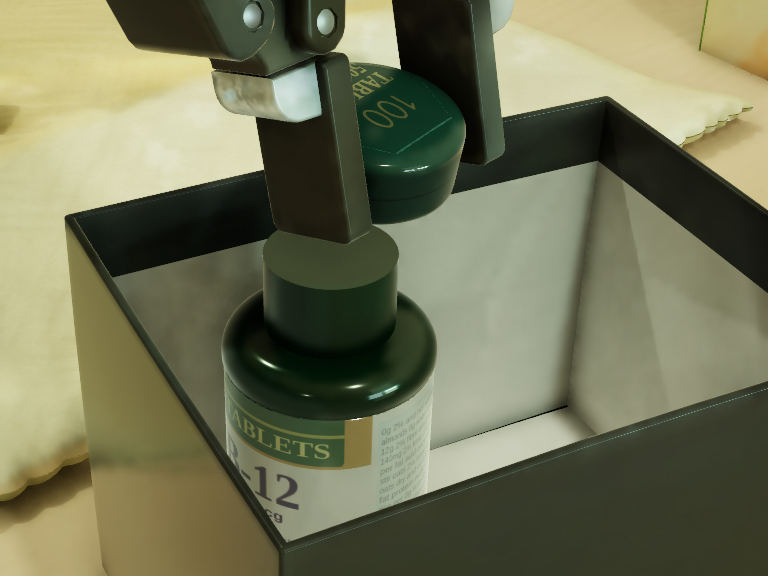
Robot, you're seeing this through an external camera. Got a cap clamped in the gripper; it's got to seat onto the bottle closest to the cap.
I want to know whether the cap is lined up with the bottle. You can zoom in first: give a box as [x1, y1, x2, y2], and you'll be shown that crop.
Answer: [240, 30, 610, 400]
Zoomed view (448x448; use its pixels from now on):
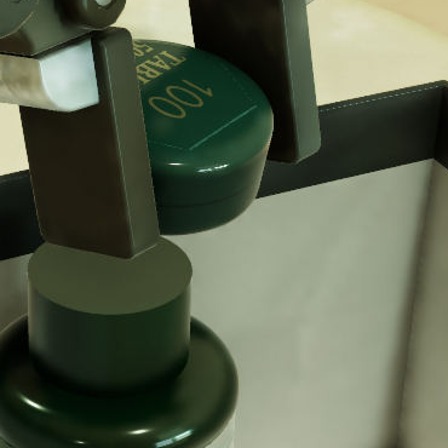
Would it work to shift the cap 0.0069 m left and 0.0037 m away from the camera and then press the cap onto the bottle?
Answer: Not yet. Swing the cap's back end 7° left and 7° away from the camera, pivoting on its bottom. Then make that move, and slide it straight on.
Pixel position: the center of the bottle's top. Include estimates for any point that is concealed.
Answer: [109, 268]
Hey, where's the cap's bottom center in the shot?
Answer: [149, 168]
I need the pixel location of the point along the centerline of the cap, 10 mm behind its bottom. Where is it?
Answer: [157, 122]
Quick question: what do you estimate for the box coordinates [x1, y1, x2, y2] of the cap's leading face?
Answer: [40, 105, 258, 238]
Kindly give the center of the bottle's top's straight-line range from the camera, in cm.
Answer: 33.3 cm
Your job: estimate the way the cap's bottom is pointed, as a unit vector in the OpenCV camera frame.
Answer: [-0.15, 0.75, 0.64]
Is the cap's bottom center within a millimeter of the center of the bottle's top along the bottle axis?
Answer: No
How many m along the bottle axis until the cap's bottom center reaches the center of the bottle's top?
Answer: 0.0234 m
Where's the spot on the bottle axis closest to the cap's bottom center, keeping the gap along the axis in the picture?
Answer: [111, 158]
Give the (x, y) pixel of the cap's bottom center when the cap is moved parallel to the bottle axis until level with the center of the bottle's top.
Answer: [146, 280]
